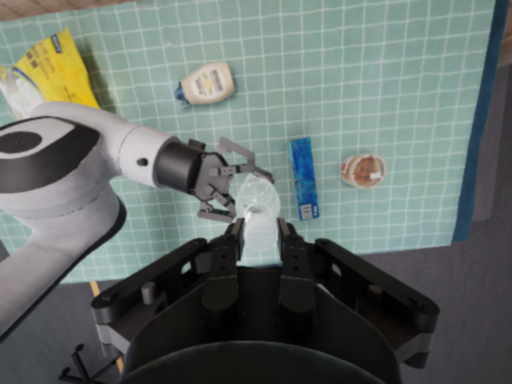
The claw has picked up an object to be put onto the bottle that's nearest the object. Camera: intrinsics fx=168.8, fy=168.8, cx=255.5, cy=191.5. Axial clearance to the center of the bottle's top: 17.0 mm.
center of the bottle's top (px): (257, 220)
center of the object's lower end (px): (260, 229)
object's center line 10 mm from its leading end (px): (260, 234)
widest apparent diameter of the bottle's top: 26 px
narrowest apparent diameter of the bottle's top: 24 px
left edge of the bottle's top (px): (245, 220)
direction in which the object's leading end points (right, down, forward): [0.03, -0.22, 0.98]
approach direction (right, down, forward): [0.01, -0.22, 0.97]
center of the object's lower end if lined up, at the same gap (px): (257, 227)
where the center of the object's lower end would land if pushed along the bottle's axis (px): (260, 222)

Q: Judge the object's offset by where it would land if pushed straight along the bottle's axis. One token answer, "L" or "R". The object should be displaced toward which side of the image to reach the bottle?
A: L

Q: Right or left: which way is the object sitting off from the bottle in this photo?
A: right

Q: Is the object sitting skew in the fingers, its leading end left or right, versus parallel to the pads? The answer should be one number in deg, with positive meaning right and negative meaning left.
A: -1
